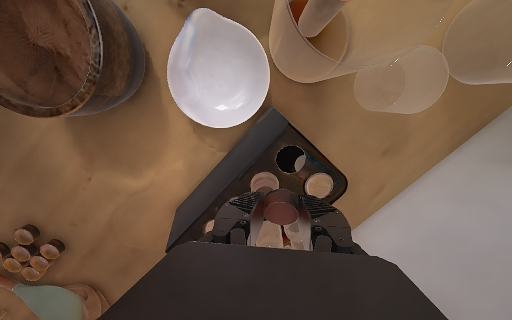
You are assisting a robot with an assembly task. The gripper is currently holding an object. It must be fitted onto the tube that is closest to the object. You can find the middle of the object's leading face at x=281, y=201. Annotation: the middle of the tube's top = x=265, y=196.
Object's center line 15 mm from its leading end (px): x=280, y=214
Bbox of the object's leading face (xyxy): [264, 188, 299, 212]
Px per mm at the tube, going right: 1.0
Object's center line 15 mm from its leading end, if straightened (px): x=283, y=209
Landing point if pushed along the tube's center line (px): x=280, y=193

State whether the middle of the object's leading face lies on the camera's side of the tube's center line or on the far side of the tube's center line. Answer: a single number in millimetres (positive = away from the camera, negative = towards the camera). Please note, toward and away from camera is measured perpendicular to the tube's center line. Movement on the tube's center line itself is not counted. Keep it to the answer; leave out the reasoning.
-1.6

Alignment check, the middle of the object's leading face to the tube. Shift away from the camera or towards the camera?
Away

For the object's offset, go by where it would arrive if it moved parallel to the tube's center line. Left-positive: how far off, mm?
-14.1 mm

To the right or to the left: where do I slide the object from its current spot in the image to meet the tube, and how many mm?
To the left, 14.1 mm

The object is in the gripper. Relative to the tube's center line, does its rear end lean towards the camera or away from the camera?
Away

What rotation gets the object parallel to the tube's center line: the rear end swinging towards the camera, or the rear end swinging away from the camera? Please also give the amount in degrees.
Towards, 19.3 deg

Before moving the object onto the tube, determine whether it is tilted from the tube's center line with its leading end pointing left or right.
Right
